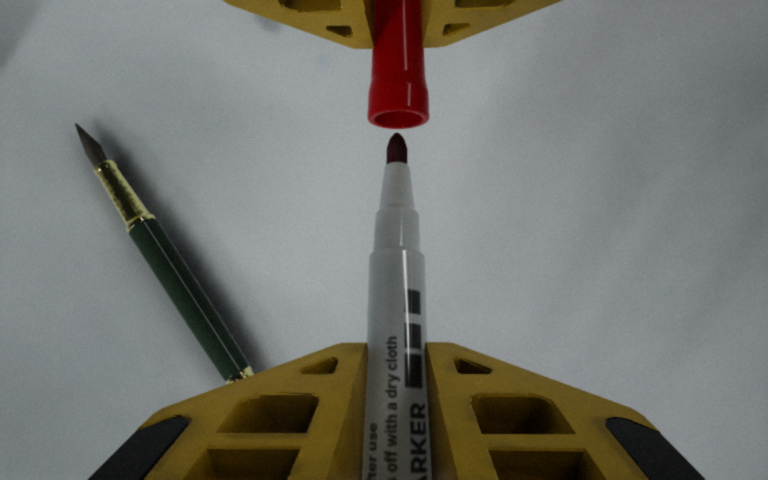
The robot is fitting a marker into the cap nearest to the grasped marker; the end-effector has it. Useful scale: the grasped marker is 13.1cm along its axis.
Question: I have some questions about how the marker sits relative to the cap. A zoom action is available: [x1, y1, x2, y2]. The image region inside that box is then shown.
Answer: [280, 30, 480, 230]
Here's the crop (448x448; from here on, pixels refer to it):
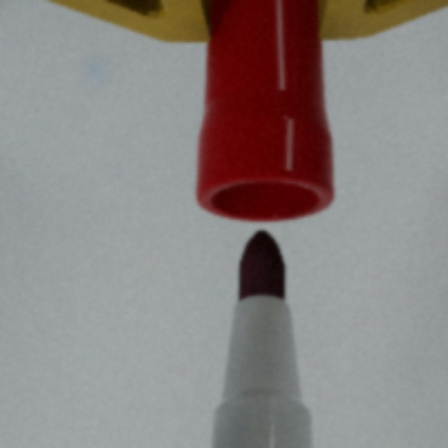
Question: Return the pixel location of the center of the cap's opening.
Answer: [265, 201]
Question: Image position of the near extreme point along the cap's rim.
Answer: [265, 183]
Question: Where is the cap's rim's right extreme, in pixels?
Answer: [318, 201]
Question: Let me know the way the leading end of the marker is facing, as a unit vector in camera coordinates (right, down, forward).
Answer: [0.01, -0.93, 0.37]
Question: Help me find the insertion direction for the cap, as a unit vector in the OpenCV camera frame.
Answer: [0.00, -1.00, 0.10]
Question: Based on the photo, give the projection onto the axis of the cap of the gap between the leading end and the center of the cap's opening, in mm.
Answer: 3
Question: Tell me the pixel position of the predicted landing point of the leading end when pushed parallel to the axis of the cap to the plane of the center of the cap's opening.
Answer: [262, 199]
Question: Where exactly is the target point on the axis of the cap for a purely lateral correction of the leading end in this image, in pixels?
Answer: [265, 234]
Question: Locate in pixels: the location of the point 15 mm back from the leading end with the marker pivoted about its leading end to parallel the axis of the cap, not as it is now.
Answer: [261, 382]
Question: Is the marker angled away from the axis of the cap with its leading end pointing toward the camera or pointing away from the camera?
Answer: Away
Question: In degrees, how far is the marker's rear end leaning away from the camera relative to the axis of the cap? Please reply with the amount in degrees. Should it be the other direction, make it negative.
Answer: -16
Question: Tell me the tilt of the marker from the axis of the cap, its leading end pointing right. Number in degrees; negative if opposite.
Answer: 0
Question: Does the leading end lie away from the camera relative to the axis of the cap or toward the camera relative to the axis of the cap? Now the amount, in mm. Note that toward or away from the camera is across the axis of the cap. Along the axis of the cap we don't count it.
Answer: 1 mm toward
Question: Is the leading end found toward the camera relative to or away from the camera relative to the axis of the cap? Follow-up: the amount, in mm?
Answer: 1 mm toward
